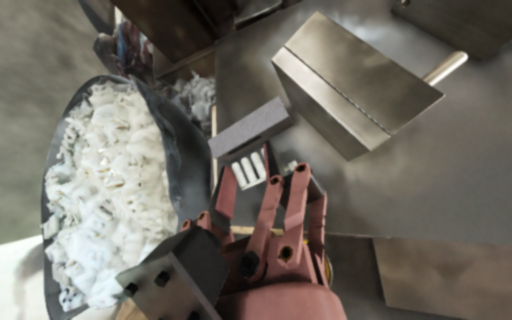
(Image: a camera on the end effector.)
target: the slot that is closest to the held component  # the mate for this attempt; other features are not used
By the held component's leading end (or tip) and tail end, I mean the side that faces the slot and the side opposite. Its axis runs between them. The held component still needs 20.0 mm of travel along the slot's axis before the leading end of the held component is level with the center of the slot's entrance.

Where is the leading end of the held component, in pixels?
(248, 156)
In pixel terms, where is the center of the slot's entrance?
(244, 145)
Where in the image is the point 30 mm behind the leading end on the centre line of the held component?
(259, 181)
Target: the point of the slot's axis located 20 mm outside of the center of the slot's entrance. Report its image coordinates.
(250, 159)
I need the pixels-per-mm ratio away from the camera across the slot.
0.3
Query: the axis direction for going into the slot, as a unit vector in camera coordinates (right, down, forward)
[-0.39, -0.90, 0.21]
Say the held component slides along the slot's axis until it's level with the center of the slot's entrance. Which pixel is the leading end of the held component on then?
(242, 140)
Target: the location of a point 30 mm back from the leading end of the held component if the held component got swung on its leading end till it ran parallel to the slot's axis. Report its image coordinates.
(259, 181)
